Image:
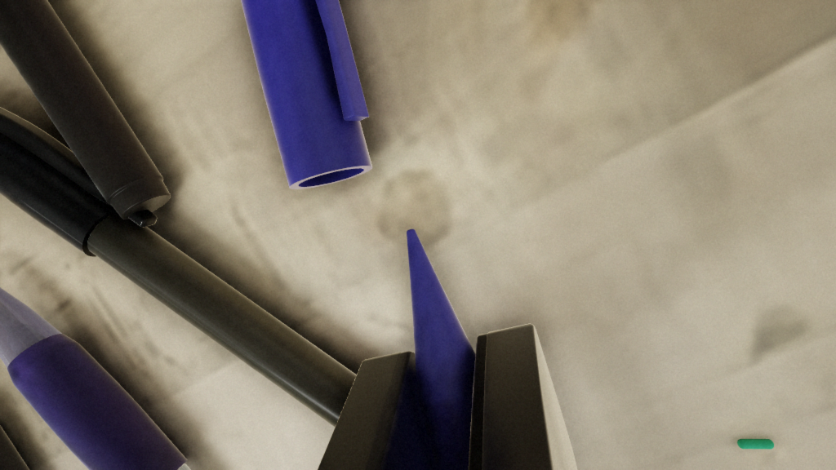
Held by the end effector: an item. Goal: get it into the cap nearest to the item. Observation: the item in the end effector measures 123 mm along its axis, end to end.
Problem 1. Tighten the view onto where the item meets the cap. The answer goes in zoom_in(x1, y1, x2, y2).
zoom_in(230, 0, 700, 470)
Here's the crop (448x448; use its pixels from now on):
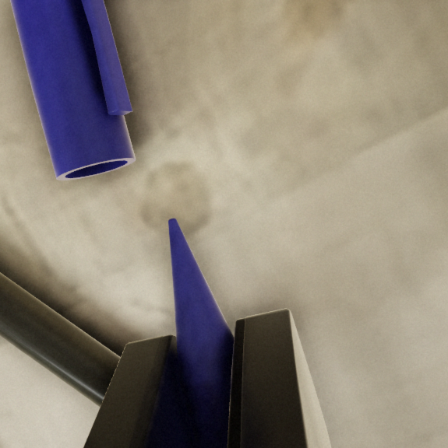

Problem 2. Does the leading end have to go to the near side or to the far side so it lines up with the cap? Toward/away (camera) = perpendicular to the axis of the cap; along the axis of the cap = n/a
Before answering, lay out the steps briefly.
Leading end at (171, 218), cap at (96, 169)
Gap along the axis ≈ 9.8 mm
Pushed straight in, it lands at (152, 146)
Its miss has a component of 9.1 px to the near side
Scale that way ≈ 1.12 px/mm
Offset = 9.1 / 1.12 = 8.1 mm
=> Far side

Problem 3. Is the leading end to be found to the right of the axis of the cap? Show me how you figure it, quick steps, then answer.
Leading end at (171, 218), cap at (96, 169)
Gap along the axis ≈ 9.8 mm
Pushed straight in, it lands at (152, 146)
Its miss has a component of 59.5 px right
Scale that way ≈ 7.27 px/mm
Offset = 59.5 / 7.27 = 8.2 mm
=> Yes

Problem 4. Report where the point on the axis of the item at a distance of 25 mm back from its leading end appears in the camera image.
(223, 410)

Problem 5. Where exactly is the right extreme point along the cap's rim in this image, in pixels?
(128, 161)

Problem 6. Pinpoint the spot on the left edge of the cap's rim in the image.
(65, 177)

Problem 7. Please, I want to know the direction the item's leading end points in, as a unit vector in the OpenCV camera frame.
[-0.26, -0.96, 0.08]

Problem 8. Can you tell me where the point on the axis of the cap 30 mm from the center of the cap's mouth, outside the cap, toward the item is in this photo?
(150, 365)

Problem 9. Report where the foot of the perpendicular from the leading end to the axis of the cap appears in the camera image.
(114, 233)

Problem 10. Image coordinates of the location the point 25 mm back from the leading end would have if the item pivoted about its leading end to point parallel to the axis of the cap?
(221, 402)
